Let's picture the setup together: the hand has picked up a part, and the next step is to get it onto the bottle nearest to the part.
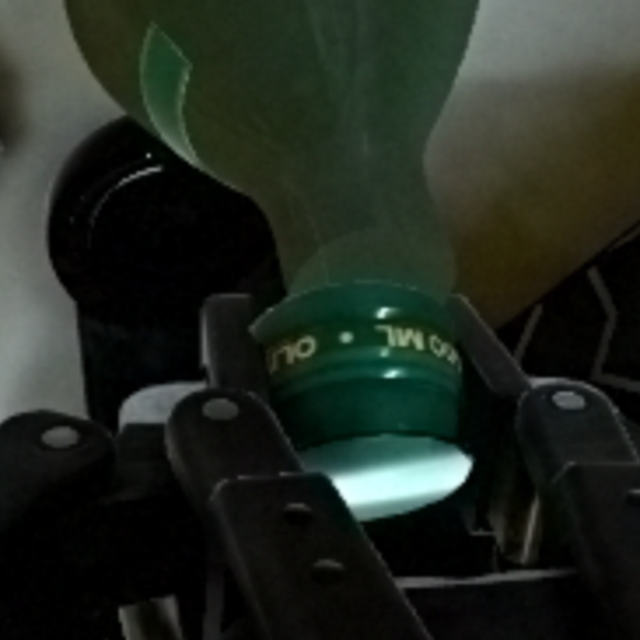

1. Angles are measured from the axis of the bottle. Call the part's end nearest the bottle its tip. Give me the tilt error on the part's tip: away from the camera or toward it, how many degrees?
Toward the camera, 8°

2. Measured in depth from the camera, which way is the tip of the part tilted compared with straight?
Toward the camera

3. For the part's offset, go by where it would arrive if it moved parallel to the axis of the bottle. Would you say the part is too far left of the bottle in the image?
Yes

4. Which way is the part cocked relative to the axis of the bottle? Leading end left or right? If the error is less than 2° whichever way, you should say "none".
Right

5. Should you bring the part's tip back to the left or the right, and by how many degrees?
The left, 6°

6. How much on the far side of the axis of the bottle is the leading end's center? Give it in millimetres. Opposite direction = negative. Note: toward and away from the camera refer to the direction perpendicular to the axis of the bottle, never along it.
3.6

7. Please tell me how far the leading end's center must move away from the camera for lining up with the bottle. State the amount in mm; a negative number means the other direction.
-3.6
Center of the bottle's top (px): [373, 287]
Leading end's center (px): [348, 336]
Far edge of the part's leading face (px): [364, 384]
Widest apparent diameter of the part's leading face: 212 px
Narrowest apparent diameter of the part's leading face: 108 px
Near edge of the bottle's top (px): [358, 229]
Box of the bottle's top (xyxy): [288, 225, 456, 343]
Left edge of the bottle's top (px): [289, 311]
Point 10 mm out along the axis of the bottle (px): [388, 340]
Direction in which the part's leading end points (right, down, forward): [0.00, -0.82, 0.57]
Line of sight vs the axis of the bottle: 50°
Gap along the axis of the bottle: 4.5 mm
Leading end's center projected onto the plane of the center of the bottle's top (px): [342, 312]
